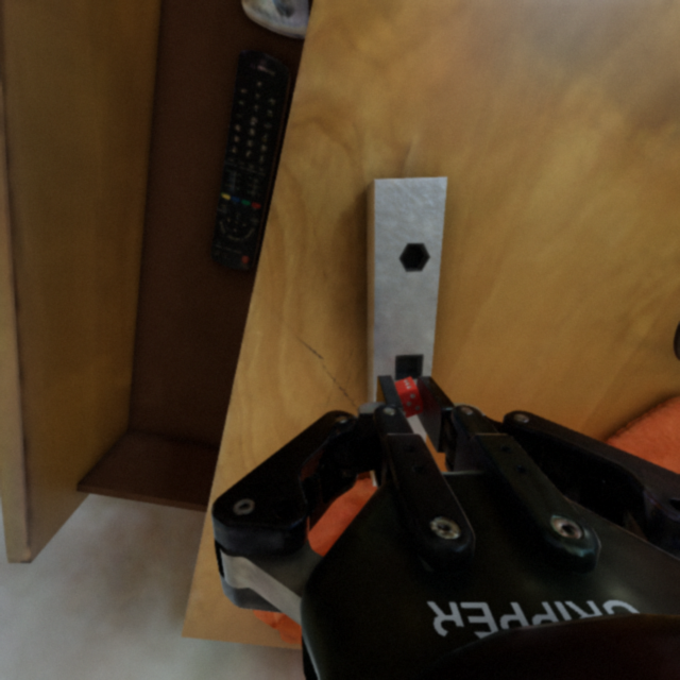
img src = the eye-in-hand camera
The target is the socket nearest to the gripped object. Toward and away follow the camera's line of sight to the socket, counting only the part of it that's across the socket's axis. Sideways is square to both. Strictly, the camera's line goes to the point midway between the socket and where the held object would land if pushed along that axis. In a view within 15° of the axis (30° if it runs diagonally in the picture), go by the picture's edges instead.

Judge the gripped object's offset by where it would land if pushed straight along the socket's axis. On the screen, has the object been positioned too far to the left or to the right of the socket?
It has been positioned too far to the left.

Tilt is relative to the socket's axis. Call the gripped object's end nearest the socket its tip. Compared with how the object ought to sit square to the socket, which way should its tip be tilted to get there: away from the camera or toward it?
Toward it

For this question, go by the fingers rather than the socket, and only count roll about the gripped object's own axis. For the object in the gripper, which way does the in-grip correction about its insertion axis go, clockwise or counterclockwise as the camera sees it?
clockwise

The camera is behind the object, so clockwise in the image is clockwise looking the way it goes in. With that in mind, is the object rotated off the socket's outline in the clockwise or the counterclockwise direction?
It's rotated off in the counterclockwise direction.
